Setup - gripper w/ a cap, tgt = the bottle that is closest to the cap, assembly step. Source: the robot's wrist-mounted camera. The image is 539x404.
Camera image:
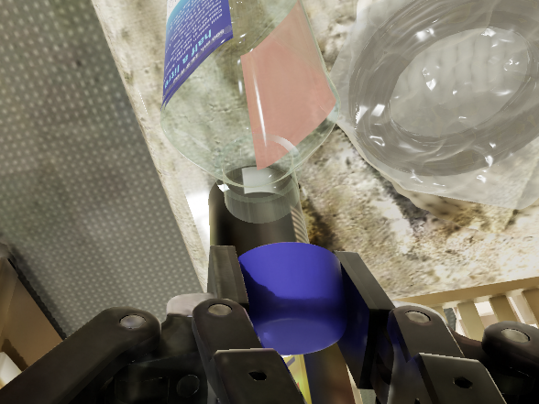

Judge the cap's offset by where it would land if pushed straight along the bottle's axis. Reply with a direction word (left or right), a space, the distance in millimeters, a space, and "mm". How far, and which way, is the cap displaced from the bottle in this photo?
right 3.4 mm

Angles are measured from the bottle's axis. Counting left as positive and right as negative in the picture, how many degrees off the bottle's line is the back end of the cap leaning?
4°

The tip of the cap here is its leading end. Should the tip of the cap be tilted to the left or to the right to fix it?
The tip should be tilted to the left.

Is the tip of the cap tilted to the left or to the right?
The tip is tilted to the right.

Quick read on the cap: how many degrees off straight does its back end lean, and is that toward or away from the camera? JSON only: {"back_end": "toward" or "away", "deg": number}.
{"back_end": "away", "deg": 10}

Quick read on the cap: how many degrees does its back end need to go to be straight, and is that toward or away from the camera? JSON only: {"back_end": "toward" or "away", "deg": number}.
{"back_end": "toward", "deg": 10}

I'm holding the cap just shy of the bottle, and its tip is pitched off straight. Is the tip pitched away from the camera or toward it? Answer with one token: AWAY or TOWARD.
TOWARD

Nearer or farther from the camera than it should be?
nearer
